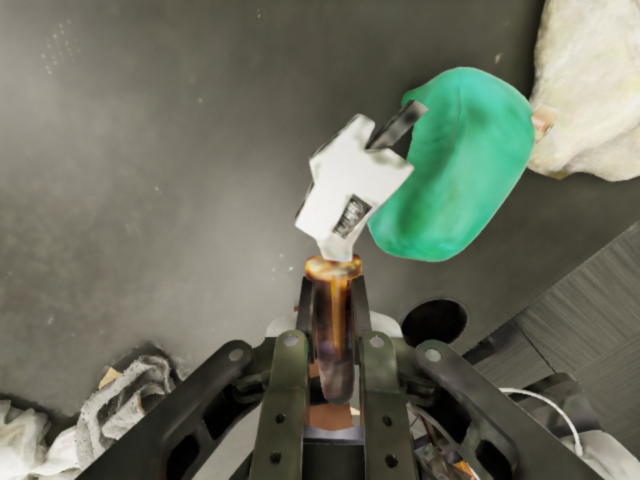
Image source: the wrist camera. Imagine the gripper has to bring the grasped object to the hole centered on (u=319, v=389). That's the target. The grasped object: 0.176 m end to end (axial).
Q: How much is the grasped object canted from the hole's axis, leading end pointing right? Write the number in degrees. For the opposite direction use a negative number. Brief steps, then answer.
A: Leading end at [339, 399]
50 mm back along its center line: [337, 346]
If it were straight, that would be at [328, 345]
The difference has a component of 9.1 px right
At about 1.72 px/mm, that's 9.1 / 1.72 = 5.3 mm
Its rear end leans asin(5.3 / 50) = 6° that way, so its leading end points left
Answer: -6
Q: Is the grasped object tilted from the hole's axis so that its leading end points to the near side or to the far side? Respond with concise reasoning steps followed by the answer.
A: If it were straight, the grasped object would be seen about 34° from end-on
It's seen about 32° from end-on
Its rear end leans 34 - 32 = 2° to the near side, so its leading end points to the far side
Answer: far side
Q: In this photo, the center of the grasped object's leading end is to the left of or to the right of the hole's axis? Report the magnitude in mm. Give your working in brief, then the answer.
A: Leading end at [339, 399], hole at [319, 389]
Gap along the axis ≈ 2.3 mm
Pushed straight in, it lands at [339, 402]
Its miss has a component of 16.9 px right
Scale that way ≈ 1.47 px/mm
Offset = 16.9 / 1.47 = 11.5 mm
Answer: 11.5 mm right
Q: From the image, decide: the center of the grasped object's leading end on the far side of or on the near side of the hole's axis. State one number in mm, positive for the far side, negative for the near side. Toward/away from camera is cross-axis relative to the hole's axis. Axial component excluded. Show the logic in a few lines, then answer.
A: Leading end at [339, 399], hole at [319, 389]
Gap along the axis ≈ 2.3 mm
Pushed straight in, it lands at [339, 402]
Its miss has a component of 17.2 px to the near side
Scale that way ≈ 1.38 px/mm
Offset = 17.2 / 1.38 = 12.5 mm
Answer: -12.5
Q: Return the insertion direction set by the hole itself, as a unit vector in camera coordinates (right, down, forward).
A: [0.16, 0.89, 0.44]
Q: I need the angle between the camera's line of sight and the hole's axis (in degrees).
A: 36
